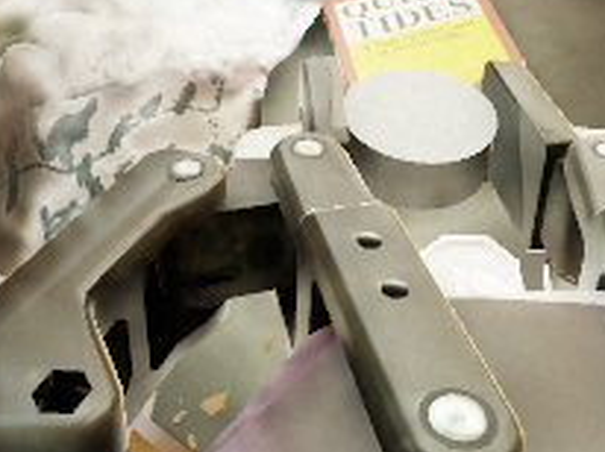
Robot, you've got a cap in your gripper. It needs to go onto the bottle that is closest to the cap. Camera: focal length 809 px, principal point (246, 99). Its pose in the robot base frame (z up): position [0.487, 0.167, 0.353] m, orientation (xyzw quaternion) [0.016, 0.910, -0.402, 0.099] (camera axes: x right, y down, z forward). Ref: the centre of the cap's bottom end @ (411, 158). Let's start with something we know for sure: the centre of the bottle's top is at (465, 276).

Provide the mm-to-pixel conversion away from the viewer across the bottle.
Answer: 3.8
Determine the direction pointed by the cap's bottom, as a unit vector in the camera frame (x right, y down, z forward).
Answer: [0.01, 0.79, 0.61]
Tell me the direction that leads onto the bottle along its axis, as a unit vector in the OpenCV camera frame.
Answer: [0.19, 0.73, 0.66]
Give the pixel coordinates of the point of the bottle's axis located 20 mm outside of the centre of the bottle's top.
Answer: (464, 219)
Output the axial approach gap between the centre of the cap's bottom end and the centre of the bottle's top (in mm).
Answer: 33
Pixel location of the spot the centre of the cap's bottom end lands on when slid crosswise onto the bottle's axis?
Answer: (463, 178)
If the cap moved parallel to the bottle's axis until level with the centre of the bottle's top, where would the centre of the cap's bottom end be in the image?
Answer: (419, 255)
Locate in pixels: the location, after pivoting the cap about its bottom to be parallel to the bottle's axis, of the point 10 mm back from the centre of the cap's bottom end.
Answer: (408, 123)
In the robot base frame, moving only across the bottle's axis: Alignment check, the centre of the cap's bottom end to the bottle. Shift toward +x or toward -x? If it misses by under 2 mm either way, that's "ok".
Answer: -x
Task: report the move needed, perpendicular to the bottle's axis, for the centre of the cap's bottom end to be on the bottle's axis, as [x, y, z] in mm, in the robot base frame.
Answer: [-9.3, 6.8, 0.0]
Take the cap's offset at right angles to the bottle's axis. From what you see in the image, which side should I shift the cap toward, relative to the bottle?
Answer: The right
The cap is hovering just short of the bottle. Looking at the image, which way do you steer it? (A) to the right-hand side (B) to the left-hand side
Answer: A
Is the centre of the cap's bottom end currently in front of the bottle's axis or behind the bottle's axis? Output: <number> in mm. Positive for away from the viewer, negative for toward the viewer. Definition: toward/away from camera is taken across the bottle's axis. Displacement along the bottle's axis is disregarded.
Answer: +6
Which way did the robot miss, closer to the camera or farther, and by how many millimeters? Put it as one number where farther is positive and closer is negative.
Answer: +6 mm
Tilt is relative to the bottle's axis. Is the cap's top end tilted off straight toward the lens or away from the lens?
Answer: Away from the lens, 6 degrees.
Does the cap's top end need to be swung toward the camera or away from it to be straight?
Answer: The top end needs to be swung toward the camera.
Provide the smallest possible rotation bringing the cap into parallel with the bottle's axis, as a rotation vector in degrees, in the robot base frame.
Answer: [-5, 10, 0]
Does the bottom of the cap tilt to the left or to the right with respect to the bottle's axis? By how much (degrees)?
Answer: 10 degrees left
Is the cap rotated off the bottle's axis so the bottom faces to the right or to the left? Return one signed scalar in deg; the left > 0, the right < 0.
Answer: +10
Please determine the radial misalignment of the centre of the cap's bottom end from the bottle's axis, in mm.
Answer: 11
